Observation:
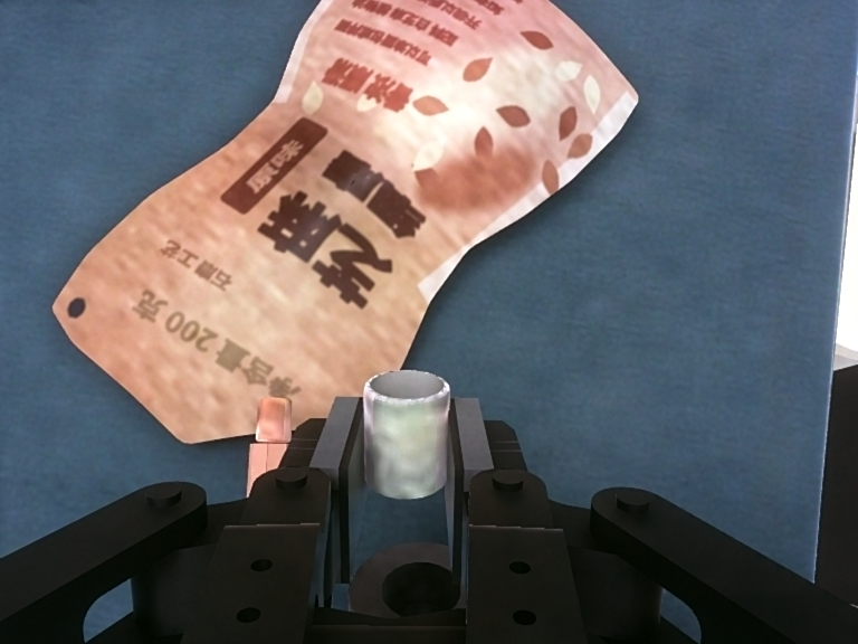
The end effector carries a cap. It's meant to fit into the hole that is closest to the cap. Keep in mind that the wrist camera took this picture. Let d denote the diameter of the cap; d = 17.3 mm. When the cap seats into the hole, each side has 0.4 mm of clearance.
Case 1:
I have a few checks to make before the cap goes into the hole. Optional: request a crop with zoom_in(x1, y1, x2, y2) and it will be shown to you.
zoom_in(170, 274, 540, 644)
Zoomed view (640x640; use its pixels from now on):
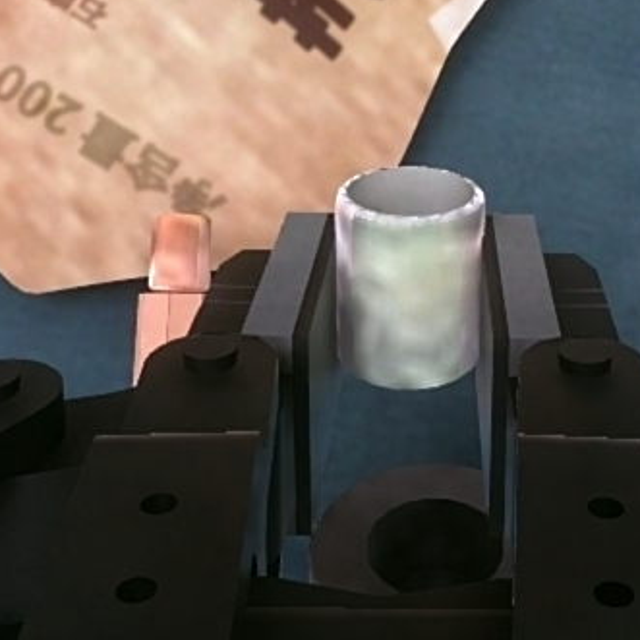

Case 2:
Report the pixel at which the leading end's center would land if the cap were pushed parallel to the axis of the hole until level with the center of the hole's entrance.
(408,558)

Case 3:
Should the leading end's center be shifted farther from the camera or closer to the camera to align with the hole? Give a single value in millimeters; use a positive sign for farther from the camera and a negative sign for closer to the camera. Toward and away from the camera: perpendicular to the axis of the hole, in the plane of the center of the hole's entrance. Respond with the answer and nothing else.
+2.3

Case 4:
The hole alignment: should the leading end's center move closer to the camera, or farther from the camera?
Farther

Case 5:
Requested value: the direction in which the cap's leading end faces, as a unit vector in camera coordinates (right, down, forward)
[-0.02, 0.95, 0.30]

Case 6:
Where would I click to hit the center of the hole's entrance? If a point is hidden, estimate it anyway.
(434,545)

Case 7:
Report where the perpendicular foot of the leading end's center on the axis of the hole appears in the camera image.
(437,344)

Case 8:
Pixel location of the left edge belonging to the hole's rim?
(365,545)

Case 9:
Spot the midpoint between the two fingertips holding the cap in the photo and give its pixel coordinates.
(409,309)

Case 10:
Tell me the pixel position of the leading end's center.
(408,355)

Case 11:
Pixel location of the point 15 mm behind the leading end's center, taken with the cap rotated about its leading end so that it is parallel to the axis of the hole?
(408,248)

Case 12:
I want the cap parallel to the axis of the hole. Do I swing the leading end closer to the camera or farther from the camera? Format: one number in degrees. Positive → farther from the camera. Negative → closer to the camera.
+5.5

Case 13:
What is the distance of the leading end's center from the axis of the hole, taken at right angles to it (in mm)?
4.2

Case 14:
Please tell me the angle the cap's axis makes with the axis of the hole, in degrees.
5.6
